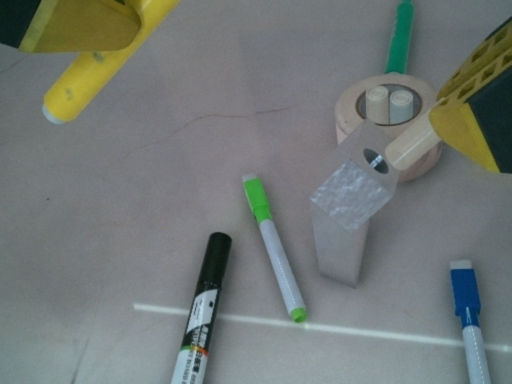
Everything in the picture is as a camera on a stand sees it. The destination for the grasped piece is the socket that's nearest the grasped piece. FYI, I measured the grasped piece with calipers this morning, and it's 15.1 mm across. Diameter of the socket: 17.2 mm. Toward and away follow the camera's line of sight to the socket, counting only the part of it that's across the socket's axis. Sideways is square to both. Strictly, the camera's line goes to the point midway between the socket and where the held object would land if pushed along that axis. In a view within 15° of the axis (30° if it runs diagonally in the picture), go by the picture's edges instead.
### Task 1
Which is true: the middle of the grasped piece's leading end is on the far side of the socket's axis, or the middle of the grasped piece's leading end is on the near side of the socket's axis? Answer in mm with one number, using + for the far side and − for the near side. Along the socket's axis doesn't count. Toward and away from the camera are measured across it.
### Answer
3.4
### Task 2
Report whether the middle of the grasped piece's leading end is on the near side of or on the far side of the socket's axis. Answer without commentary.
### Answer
far side
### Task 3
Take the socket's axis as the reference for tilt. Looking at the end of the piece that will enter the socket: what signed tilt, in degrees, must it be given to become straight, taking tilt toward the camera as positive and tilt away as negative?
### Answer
11°
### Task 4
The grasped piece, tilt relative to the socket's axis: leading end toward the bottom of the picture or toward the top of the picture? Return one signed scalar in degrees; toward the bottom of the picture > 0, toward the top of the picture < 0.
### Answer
-2
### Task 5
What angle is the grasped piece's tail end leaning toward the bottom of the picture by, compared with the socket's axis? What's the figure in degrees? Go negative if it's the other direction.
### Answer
2
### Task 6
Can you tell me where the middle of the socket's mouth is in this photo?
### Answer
[376, 161]
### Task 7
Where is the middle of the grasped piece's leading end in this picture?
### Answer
[396, 158]
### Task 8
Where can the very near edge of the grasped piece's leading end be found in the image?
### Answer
[390, 164]
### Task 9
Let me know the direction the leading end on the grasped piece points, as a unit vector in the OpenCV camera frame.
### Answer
[-0.49, 0.52, 0.70]
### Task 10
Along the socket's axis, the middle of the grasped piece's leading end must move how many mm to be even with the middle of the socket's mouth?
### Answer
7.7 mm
